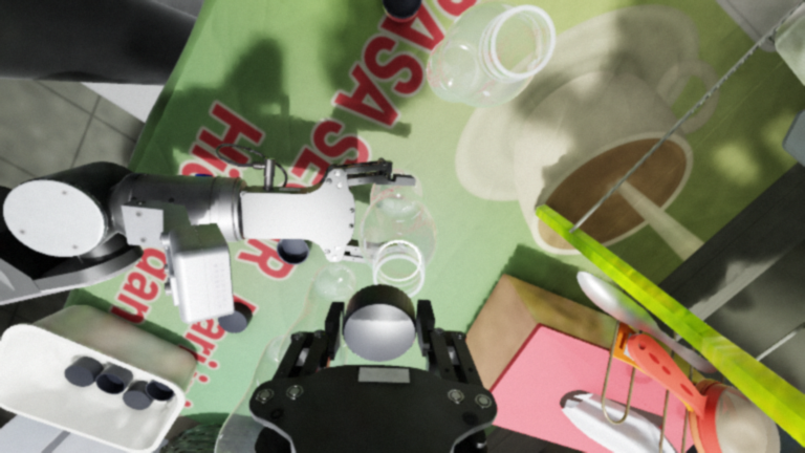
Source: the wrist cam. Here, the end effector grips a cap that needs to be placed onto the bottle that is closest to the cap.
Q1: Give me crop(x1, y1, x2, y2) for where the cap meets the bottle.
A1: crop(290, 200, 450, 360)
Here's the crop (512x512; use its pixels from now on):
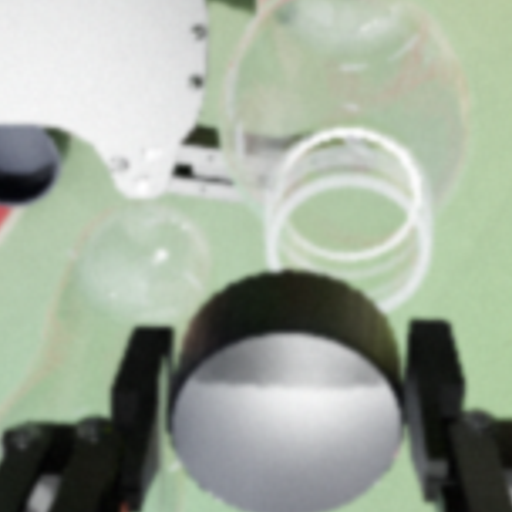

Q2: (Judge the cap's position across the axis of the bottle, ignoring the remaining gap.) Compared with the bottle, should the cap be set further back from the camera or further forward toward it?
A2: Further forward

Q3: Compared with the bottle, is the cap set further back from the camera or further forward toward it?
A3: Further back
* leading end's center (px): (290, 364)
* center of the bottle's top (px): (349, 252)
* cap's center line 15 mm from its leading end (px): (287, 418)
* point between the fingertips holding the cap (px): (290, 363)
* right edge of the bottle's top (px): (432, 253)
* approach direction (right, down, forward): [-0.02, -0.36, 0.93]
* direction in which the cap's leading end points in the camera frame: [-0.03, -0.37, 0.93]
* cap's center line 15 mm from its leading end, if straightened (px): (286, 417)
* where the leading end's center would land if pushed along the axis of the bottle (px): (294, 293)
